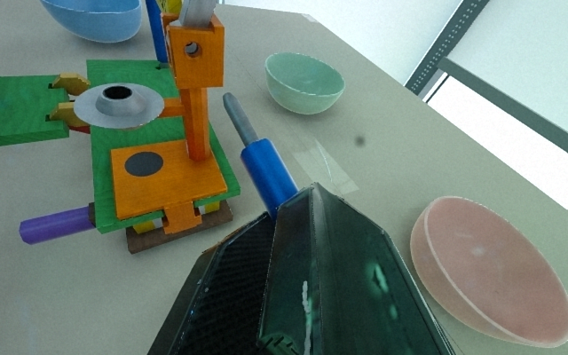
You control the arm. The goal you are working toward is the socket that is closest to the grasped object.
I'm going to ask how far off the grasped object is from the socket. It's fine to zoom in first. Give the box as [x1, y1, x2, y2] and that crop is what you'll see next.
[160, 10, 320, 170]
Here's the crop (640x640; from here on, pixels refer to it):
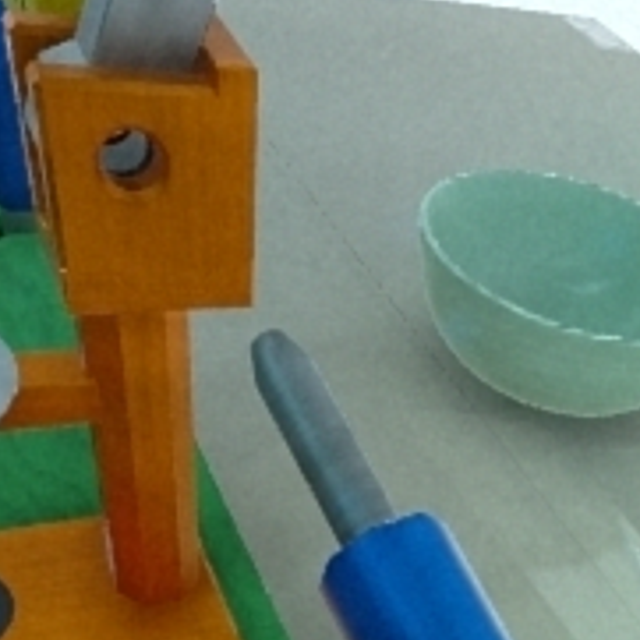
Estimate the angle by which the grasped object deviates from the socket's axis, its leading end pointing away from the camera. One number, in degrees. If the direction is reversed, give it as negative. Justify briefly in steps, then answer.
Leading end at [267, 341]
30 mm back along its center line: [409, 605]
If it were straight, that would be at [391, 562]
The difference has a component of 58.7 px away from the camera
At about 6.94 px/mm, that's 58.7 / 6.94 = 8.5 mm
Its back end leans asin(8.5 / 30) = 16° that way, so its leading end points toward the camera
Final answer: -16
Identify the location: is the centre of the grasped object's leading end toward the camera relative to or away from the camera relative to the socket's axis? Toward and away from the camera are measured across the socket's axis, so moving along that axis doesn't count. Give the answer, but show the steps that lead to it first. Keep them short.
Leading end at [267, 341], socket at [132, 164]
Gap along the axis ≈ 33.7 mm
Pushed straight in, it lands at [169, 167]
Its miss has a component of 19.0 px away from the camera
Scale that way ≈ 9.56 px/mm
Offset = 19.0 / 9.56 = 2.0 mm
Final answer: away
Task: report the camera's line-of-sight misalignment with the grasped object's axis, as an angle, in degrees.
54°
